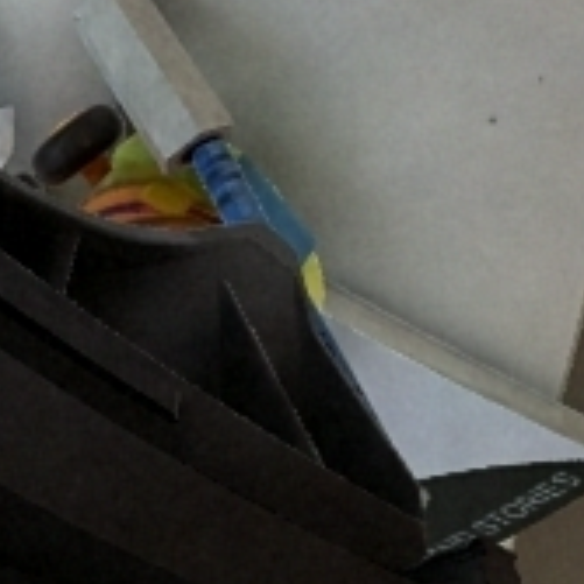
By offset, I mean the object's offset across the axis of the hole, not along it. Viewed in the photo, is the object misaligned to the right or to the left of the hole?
Right

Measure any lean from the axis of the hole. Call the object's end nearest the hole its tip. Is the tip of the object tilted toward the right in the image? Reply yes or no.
yes

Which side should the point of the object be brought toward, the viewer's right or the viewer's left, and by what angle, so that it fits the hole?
The viewer's left, 4.6°

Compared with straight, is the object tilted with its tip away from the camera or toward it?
It's tilted with its tip away from the camera.

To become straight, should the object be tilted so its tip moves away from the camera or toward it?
It should be tilted so its tip moves toward the camera.

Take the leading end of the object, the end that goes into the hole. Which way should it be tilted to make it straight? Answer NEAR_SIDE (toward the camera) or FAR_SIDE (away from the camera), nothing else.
NEAR_SIDE
